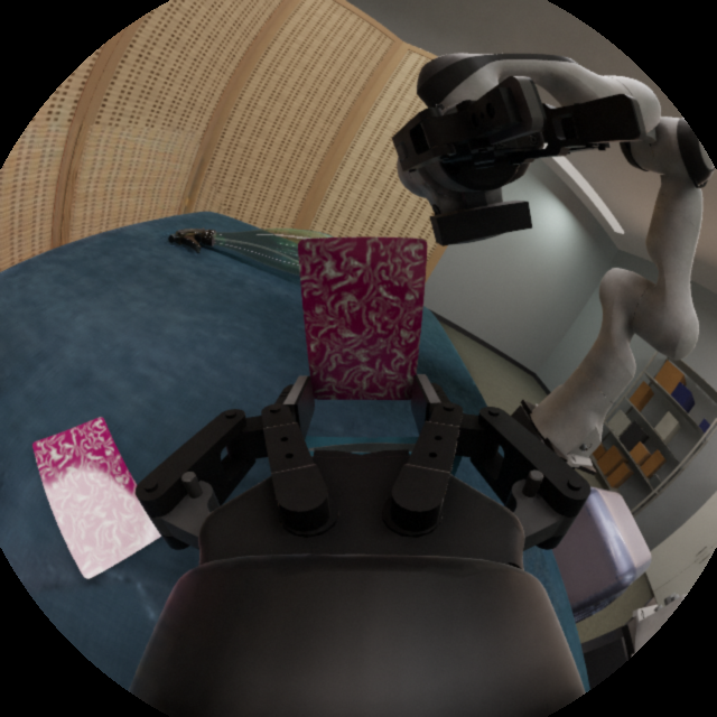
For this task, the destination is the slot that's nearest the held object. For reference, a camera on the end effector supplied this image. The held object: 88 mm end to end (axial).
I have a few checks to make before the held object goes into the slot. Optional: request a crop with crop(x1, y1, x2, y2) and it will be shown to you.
crop(160, 140, 510, 490)
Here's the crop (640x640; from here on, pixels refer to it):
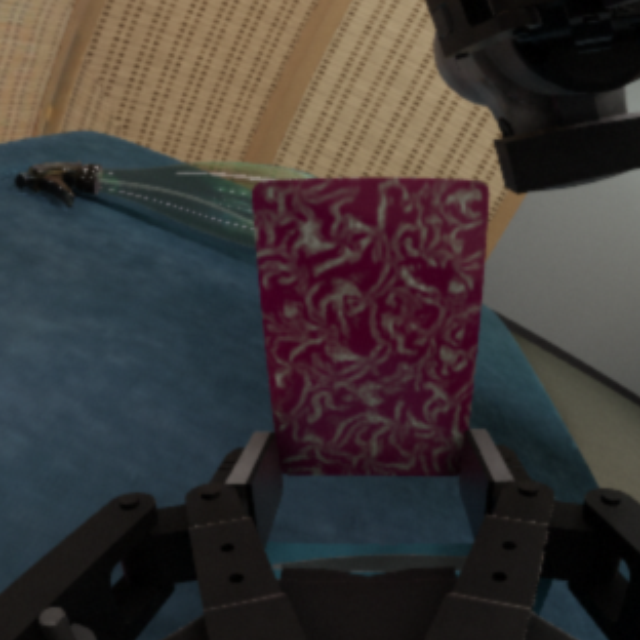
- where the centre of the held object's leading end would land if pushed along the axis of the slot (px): [371, 491]
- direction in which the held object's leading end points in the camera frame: [0.01, 0.86, 0.50]
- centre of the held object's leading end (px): [371, 475]
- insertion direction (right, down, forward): [0.01, 0.86, 0.51]

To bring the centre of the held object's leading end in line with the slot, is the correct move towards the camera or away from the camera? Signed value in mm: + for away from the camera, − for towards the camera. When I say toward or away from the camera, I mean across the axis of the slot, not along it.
-29.9

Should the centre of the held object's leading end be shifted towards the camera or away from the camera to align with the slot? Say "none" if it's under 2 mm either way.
towards

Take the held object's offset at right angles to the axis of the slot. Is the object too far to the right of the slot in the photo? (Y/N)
N

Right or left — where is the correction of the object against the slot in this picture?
Right
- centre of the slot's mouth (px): [394, 562]
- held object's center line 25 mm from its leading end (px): [371, 406]
